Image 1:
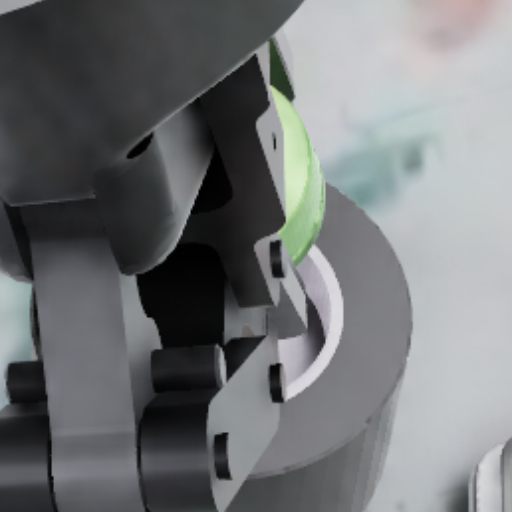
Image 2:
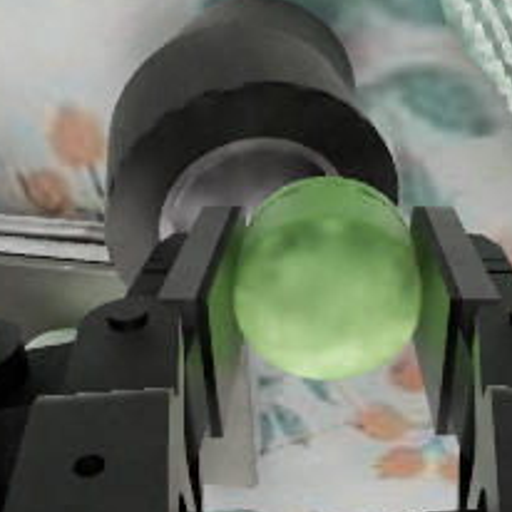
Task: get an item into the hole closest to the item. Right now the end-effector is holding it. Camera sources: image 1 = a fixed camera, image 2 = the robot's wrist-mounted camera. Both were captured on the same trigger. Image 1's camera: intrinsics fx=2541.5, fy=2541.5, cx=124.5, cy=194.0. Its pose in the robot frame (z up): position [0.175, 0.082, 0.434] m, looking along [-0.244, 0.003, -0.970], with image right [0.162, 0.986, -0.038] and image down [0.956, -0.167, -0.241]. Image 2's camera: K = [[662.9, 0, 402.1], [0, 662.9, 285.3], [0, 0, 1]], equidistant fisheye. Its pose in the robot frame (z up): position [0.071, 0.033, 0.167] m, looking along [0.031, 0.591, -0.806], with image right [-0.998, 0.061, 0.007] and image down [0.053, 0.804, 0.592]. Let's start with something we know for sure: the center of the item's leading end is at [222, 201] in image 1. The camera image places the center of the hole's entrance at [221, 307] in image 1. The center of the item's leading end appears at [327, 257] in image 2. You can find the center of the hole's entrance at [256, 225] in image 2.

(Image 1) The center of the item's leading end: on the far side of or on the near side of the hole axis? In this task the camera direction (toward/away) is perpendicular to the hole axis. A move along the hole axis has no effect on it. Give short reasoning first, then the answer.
Image 1: leading end at [222, 201], hole at [221, 307]
Image 2: leading end at [327, 257], hole at [256, 225]
Let g be the gap along the axis, d the offset away from image 1's camera, and s the offset to the right in image 1
s ≈ -1.1 mm
In image 1 it looks 15.6 mm out along the axis: 0.52 g + 0.85 d = 15.6
In image 2 it looks 10.3 mm across the axis (right is positive): 0.95 d - 0.31 s = 10.3
Solving: g = 12.9 mm, d = 10.5 mm
Answer: far side
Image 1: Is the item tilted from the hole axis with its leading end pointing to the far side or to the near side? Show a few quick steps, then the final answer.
Leading end at [222, 201]
10 mm back along its center line: [213, 178]
If it were straight, that would be at [225, 162]
The difference has a component of 15.2 px to the near side
At about 5.74 px/mm, that's 15.2 / 5.74 = 2.6 mm
Its rear end leans asin(2.6 / 10) = 15° that way, so its leading end points to the far side
Answer: far side
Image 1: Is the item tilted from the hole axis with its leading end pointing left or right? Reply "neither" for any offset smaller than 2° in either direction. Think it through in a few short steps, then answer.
Leading end at [222, 201]
10 mm back along its center line: [213, 178]
If it were straight, that would be at [225, 162]
The difference has a component of 11.3 px left
At about 6.96 px/mm, that's 11.3 / 6.96 = 1.6 mm
Its rear end leans asin(1.6 / 10) = 9° that way, so its leading end points right
Answer: right
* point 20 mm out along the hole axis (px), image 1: [227, 234]
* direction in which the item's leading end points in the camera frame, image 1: [0.17, 0.32, 0.93]
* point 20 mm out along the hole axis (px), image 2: [276, 292]
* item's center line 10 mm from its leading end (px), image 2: [327, 284]
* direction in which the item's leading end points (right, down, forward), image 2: [-0.11, -0.48, 0.87]
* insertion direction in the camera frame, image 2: [-0.34, -0.62, 0.71]
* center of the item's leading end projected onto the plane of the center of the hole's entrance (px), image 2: [310, 217]
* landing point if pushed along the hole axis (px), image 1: [218, 248]
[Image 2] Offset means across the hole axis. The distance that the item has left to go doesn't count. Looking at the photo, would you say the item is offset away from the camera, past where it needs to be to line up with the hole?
Yes
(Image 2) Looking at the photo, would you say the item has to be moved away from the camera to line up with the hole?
No
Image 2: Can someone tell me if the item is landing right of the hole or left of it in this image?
It's landing right of it.
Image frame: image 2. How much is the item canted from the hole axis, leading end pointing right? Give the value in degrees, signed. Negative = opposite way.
+11
